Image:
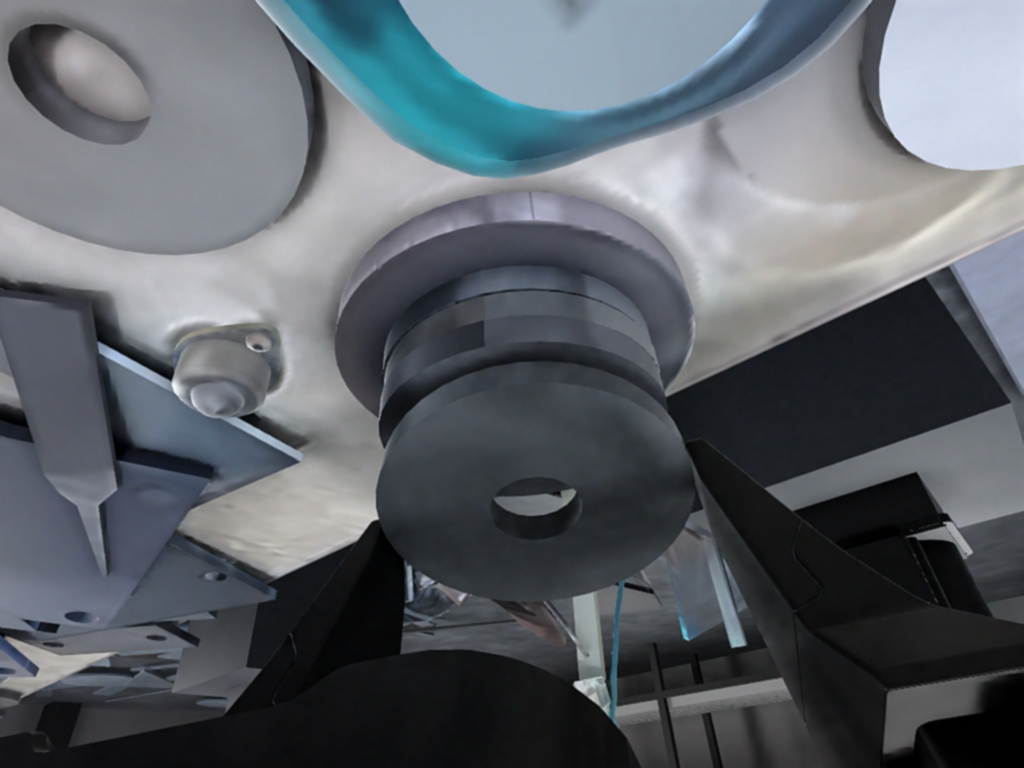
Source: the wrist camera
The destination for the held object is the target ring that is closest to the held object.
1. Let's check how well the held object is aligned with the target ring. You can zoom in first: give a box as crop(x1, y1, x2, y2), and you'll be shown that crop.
crop(220, 170, 790, 740)
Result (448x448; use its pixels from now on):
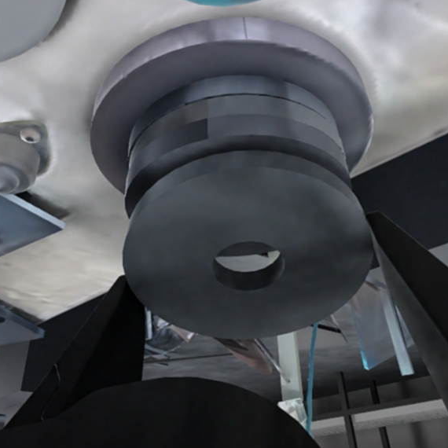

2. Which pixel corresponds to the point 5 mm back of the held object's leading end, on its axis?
(247, 260)

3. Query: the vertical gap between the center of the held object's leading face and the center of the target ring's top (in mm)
15.1

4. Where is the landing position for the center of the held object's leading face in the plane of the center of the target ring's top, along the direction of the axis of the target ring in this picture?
(243, 207)

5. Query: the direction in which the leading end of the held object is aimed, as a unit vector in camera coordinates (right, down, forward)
[-0.03, -0.60, 0.80]

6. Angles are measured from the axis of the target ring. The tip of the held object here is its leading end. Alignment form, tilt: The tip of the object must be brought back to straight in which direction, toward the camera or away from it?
The tip must be brought back 17.2° toward the camera.

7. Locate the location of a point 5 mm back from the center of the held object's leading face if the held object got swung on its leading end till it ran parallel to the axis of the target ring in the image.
(248, 263)

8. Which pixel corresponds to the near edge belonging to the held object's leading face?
(239, 150)

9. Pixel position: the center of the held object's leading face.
(246, 248)

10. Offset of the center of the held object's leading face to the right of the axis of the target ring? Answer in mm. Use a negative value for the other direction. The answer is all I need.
1.3

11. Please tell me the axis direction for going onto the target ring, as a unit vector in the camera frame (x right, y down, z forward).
[-0.06, -0.80, 0.59]

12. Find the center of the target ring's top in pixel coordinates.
(239, 207)
